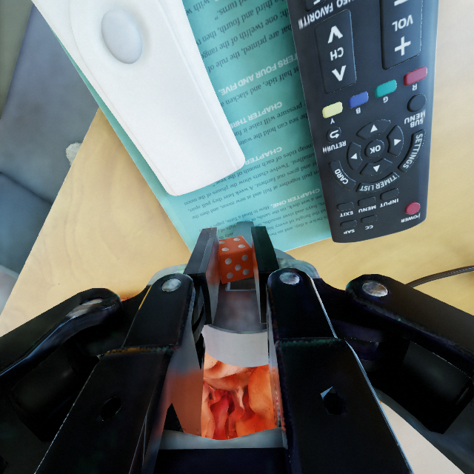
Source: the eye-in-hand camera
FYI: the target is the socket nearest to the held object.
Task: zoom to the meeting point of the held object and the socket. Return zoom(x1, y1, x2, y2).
zoom(210, 230, 310, 330)
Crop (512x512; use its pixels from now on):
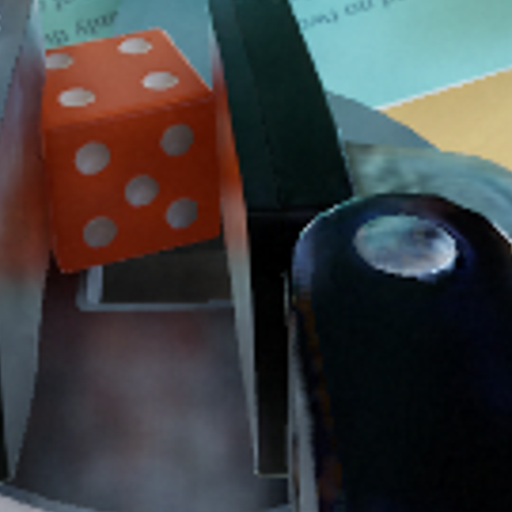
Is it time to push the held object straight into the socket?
No. Tilt the held object's rear end 5° to the near side, pivoting on its leading end. Roll it 19° clockwise, as seen from its rear end. Move the held object 5.3 mm right and 2.8 mm to the near side. Then slide it straight in.
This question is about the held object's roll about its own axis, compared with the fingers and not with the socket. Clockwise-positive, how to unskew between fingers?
+17°
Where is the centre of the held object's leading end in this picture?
(121, 213)
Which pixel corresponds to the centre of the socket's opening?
(180, 238)
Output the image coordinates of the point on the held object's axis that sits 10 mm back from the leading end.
(112, 118)
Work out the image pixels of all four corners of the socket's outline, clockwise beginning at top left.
(97, 185), (263, 180), (277, 299), (86, 304)
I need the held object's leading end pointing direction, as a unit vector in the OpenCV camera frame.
[0.07, 0.90, 0.42]
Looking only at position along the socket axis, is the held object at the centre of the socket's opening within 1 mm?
yes
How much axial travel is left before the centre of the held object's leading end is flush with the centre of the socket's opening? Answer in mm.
1.0 mm
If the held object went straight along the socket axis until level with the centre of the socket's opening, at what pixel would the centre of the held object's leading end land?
(121, 221)
